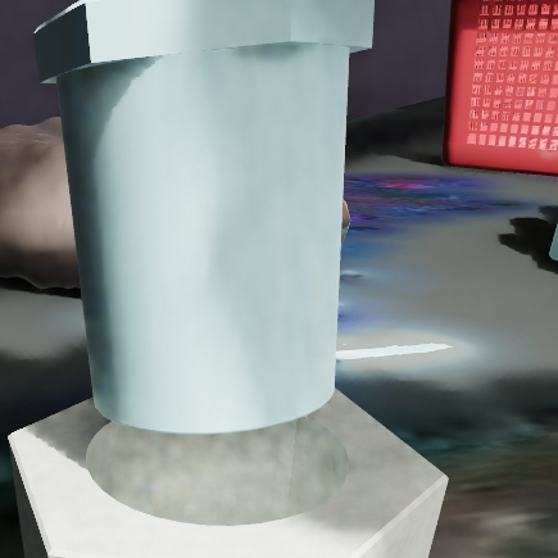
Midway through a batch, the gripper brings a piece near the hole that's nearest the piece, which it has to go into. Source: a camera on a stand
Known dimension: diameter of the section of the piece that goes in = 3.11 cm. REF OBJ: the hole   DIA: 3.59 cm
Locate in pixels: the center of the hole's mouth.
[215, 452]

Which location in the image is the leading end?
[212, 393]

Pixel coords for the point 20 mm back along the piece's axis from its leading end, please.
[206, 229]

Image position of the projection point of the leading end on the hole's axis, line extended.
[218, 394]

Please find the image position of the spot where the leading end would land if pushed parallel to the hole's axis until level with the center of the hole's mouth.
[209, 452]

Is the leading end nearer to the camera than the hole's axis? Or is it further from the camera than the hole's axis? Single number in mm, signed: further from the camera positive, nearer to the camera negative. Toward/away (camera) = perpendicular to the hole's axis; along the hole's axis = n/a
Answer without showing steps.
0

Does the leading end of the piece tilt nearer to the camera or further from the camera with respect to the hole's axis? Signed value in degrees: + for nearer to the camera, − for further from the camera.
7

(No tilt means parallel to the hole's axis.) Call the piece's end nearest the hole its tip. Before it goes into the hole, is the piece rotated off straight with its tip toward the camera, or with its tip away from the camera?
It's rotated with its tip toward the camera.

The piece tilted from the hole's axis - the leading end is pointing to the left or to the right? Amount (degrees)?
Right, 4°

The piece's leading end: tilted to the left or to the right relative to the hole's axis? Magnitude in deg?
Right, 4°
